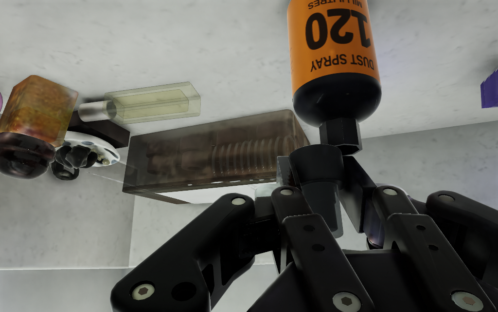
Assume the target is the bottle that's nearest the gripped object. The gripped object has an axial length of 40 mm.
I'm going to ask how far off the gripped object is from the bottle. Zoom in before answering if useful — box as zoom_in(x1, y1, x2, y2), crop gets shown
zoom_in(240, 80, 420, 260)
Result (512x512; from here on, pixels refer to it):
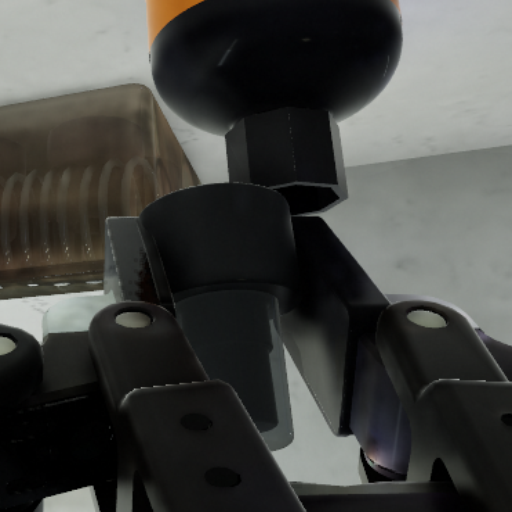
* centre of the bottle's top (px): (288, 201)
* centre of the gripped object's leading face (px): (211, 213)
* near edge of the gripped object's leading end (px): (205, 181)
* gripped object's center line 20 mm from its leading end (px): (225, 324)
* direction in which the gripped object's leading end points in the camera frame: [-0.03, -0.91, 0.41]
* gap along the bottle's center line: 4.5 mm
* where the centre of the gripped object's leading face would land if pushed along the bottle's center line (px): (209, 189)

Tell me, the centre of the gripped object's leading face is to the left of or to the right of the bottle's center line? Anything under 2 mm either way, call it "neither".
left

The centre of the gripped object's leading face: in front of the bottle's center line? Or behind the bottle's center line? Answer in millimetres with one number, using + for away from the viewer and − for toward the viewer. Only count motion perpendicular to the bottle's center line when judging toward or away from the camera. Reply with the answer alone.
-11.0

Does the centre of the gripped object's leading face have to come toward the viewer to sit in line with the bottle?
no

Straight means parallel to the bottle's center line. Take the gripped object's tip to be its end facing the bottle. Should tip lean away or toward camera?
toward

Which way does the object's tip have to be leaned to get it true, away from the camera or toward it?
Toward

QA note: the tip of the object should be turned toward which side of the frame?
Right

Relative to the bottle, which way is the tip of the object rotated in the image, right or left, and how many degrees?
Left, 2 degrees
